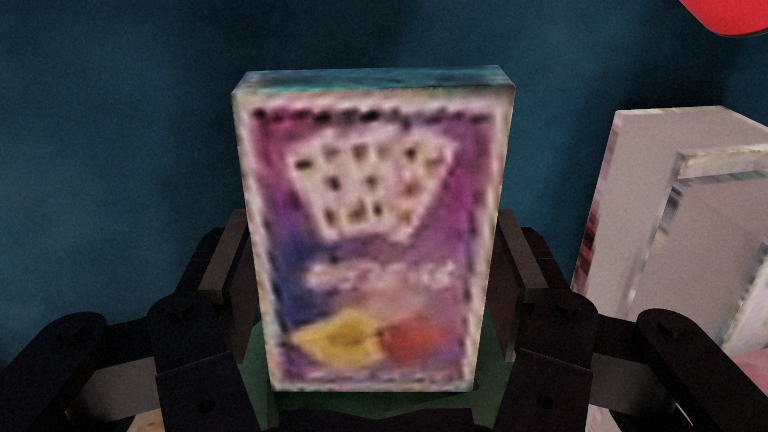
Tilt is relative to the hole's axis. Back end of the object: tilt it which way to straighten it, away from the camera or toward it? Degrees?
Toward the camera, 3°
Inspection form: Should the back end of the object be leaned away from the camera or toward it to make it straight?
The back end should be leaned 3° toward the camera.
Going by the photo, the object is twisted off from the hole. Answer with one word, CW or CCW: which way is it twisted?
CW
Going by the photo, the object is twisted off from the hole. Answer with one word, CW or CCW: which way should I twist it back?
CCW
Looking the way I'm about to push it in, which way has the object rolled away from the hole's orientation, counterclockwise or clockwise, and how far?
Clockwise, 10°.
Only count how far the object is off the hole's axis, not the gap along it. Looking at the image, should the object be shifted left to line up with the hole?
Yes
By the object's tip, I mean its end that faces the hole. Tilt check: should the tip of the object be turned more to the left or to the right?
right
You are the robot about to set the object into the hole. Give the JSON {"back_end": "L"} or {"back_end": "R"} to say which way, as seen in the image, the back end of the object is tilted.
{"back_end": "R"}
